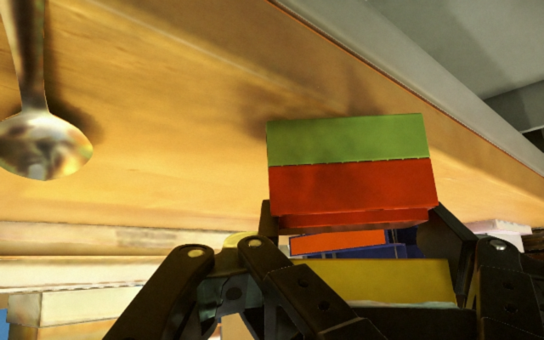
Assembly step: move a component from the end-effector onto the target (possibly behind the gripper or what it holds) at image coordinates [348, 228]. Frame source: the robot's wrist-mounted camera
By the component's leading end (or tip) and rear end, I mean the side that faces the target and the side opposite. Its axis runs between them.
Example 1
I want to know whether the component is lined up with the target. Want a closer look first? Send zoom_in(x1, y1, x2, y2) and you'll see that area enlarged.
zoom_in(190, 30, 500, 340)
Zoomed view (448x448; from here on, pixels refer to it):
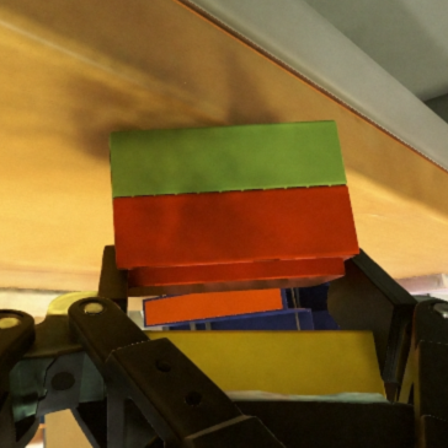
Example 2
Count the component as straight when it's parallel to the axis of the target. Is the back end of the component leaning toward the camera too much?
Yes
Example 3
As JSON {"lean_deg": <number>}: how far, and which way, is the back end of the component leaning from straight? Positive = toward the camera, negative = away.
{"lean_deg": 8}
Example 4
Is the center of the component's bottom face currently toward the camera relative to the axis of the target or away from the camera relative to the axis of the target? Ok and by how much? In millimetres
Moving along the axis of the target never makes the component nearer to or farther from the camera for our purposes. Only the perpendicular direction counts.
Can't tell exactly from this view: probably between 8 mm toward and 6 mm away. A closer look or another angle would help.
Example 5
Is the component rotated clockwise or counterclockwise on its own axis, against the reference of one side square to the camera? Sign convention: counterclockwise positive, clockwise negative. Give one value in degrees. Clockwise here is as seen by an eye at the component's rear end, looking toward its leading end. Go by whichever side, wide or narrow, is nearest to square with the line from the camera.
-12
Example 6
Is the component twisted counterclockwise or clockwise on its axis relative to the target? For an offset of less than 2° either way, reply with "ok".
ok
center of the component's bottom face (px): (235, 339)
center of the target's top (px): (229, 286)
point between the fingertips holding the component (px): (223, 267)
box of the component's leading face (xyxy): [120, 329, 375, 347]
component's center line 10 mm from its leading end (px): (238, 377)
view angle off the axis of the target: 84°
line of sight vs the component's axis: 82°
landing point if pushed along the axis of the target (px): (229, 286)
